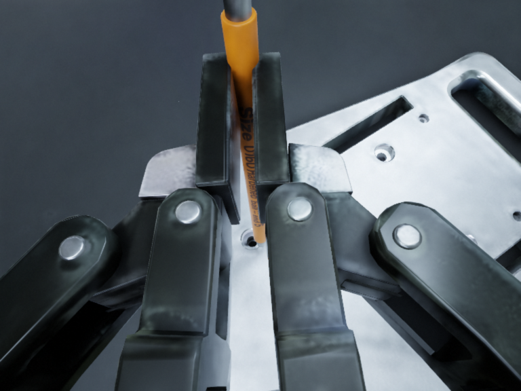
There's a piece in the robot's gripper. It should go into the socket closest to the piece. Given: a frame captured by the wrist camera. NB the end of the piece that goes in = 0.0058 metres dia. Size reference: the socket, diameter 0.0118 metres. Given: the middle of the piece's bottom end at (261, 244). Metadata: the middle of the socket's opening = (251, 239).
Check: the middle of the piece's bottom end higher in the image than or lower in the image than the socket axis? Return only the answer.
Lower
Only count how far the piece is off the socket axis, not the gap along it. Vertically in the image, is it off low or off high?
Low
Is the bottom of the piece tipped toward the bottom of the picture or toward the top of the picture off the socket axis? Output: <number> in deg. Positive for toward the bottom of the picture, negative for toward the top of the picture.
8
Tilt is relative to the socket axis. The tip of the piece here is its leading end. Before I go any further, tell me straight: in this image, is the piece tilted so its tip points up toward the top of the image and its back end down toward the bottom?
No
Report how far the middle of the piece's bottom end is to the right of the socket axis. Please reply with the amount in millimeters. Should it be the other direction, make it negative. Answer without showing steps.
5.9
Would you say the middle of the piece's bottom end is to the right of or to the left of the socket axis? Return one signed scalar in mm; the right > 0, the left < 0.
5.9
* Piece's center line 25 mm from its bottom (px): (259, 226)
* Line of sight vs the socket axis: 13°
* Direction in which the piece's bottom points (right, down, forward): [0.04, 0.47, 0.88]
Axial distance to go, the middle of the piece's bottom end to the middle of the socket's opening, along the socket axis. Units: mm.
Can't tell exactly when looking along the axis: probably 0 to 10 mm. A side view would help.
